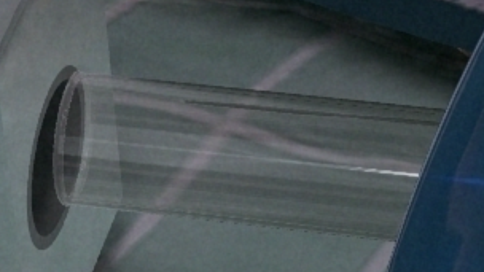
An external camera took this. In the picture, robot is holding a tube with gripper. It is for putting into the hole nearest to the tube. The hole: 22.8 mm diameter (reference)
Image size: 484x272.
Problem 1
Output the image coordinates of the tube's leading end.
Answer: (69, 137)

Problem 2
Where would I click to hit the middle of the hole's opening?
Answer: (56, 157)

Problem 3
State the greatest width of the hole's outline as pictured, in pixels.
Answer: 159

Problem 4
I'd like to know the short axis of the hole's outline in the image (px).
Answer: 42

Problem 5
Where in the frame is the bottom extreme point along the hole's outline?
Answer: (43, 236)

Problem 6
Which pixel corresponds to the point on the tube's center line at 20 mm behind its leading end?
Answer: (206, 152)

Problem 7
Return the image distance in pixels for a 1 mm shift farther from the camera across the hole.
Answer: 1.9

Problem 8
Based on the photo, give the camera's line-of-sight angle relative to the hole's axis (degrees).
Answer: 74

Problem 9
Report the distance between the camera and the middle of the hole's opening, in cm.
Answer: 43.7 cm

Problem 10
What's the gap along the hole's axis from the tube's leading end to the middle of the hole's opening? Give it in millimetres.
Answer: 1.4 mm

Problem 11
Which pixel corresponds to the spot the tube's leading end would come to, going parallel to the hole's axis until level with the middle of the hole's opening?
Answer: (60, 136)

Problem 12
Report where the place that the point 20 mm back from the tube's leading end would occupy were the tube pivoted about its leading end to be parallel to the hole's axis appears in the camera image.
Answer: (204, 160)

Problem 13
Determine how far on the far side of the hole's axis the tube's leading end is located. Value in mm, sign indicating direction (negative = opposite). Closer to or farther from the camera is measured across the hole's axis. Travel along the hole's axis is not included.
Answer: 0.2

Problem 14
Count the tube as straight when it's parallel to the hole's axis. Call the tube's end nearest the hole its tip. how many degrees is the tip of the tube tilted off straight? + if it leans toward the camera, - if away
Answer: +2°

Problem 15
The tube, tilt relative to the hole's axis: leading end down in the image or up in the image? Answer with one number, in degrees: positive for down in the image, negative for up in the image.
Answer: 3

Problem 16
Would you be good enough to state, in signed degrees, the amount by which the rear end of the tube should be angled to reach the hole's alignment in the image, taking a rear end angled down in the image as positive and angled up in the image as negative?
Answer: +3°
